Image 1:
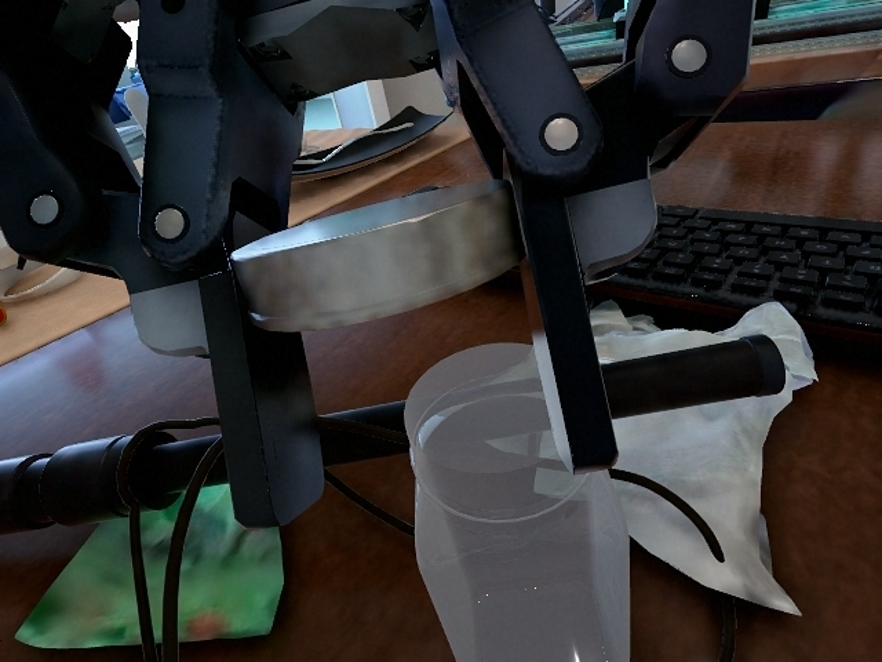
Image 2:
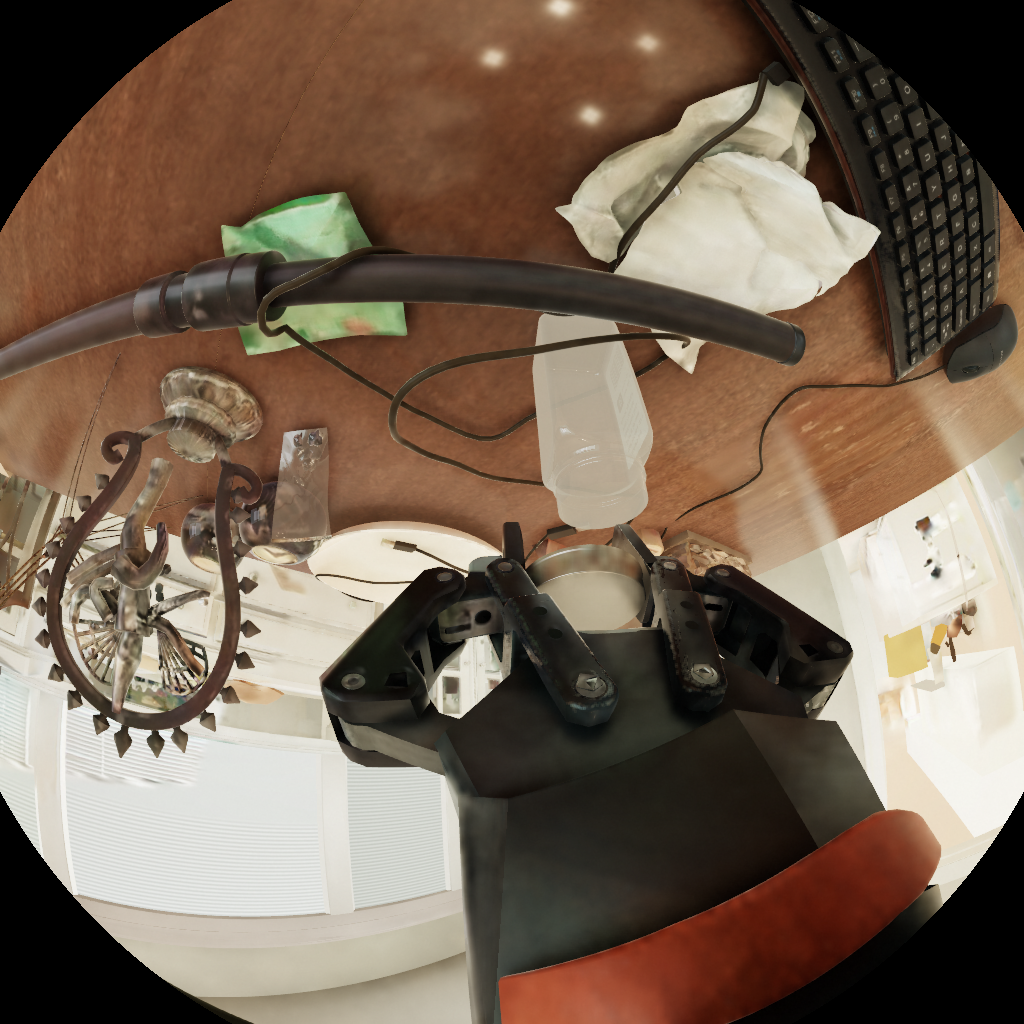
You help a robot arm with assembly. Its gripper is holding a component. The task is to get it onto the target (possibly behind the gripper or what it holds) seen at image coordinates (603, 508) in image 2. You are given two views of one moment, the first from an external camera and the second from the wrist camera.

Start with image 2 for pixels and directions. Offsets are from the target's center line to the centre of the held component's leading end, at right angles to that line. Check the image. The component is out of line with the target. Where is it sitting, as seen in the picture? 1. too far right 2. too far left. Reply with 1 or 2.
2
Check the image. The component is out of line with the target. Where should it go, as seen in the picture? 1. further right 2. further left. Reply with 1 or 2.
1
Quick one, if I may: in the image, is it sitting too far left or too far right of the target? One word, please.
left
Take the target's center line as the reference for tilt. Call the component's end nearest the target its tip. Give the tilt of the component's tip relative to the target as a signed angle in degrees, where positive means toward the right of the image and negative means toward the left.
-1.5°
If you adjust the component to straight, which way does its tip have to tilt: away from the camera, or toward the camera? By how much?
Toward the camera, 15.4 degrees
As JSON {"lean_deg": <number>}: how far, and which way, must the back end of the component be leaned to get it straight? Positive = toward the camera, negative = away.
{"lean_deg": -15.4}
